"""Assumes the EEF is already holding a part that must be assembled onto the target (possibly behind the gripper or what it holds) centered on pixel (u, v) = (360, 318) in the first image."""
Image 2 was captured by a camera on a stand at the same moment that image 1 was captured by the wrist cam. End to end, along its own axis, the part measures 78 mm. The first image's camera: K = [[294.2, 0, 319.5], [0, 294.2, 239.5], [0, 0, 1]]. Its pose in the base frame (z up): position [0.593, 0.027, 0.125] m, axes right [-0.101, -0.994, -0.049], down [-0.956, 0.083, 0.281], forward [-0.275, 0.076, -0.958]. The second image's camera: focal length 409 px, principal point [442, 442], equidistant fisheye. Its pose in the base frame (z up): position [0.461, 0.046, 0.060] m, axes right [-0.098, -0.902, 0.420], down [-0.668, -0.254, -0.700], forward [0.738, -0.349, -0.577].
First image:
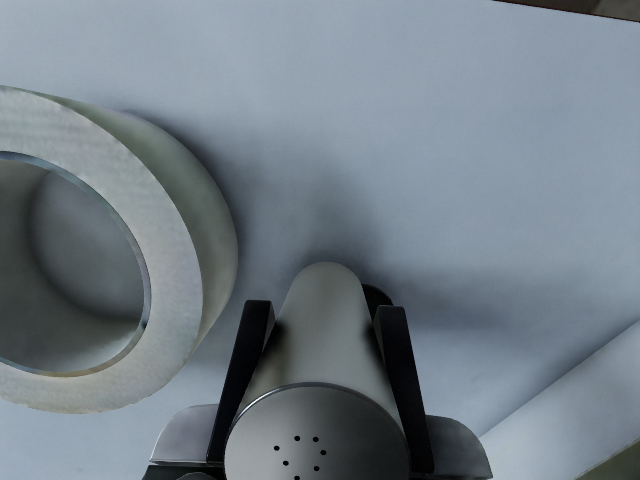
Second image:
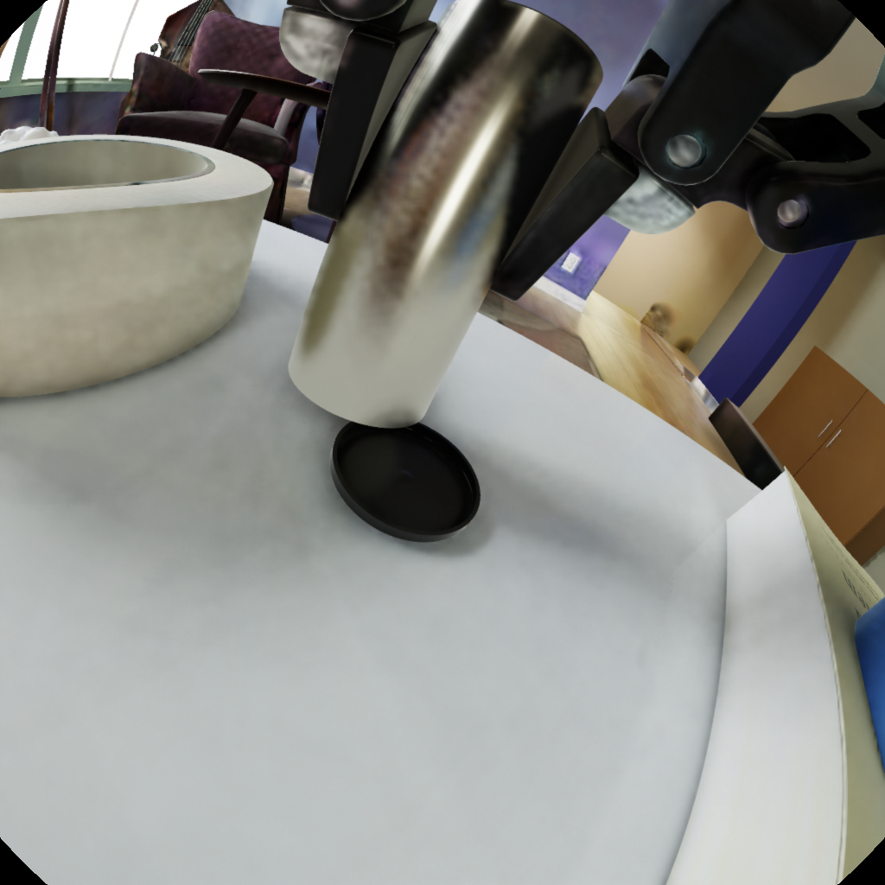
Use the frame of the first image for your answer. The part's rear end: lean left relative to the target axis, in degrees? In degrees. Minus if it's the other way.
-1
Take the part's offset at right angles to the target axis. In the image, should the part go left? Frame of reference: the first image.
No
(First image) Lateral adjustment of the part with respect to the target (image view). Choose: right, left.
Right
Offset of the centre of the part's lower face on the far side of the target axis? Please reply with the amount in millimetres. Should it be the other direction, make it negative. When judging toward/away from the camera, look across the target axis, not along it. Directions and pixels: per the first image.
-15
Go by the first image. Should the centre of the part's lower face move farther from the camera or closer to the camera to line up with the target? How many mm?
15 mm farther
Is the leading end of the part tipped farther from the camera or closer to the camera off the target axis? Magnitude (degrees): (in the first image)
6 degrees farther
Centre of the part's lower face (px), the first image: [326, 297]
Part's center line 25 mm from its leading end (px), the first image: [324, 324]
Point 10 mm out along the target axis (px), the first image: [362, 331]
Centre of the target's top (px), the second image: [410, 468]
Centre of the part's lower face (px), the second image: [359, 382]
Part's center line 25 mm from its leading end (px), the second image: [404, 275]
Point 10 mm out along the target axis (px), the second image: [429, 433]
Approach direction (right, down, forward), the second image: [-0.42, 0.70, 0.58]
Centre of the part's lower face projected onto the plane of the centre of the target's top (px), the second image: [350, 405]
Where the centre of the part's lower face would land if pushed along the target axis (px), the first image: [326, 290]
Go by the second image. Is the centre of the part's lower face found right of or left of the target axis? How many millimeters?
17 mm left
